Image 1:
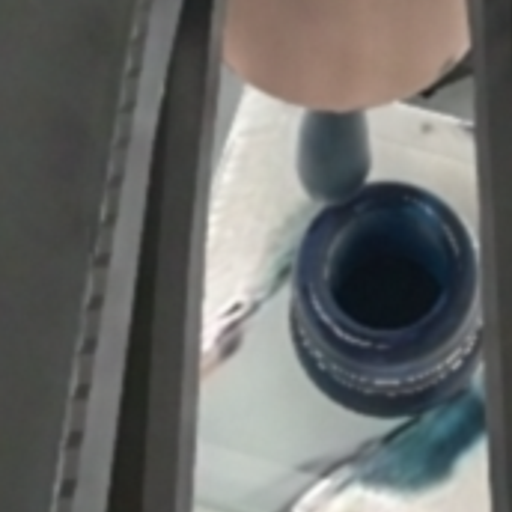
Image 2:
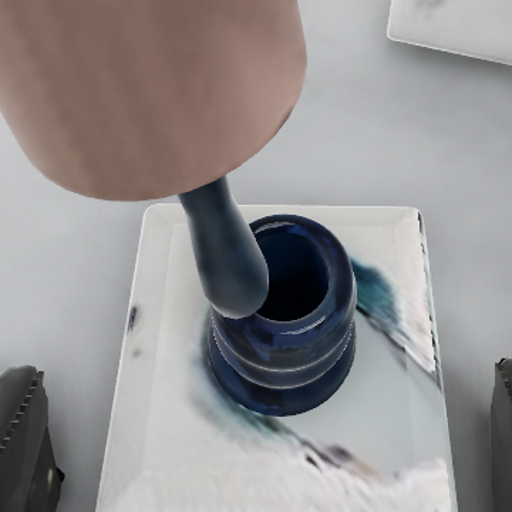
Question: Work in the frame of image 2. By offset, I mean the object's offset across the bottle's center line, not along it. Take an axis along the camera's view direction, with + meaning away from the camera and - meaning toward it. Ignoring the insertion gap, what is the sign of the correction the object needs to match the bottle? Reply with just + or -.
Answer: +

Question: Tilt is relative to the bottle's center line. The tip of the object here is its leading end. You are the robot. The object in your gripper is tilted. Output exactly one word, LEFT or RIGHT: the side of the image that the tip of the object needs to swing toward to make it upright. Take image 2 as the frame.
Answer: LEFT

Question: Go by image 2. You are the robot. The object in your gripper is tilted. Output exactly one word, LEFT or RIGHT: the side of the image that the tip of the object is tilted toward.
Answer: RIGHT

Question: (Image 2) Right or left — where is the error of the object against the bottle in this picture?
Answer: Left

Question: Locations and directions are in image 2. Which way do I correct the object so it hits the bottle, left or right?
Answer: right
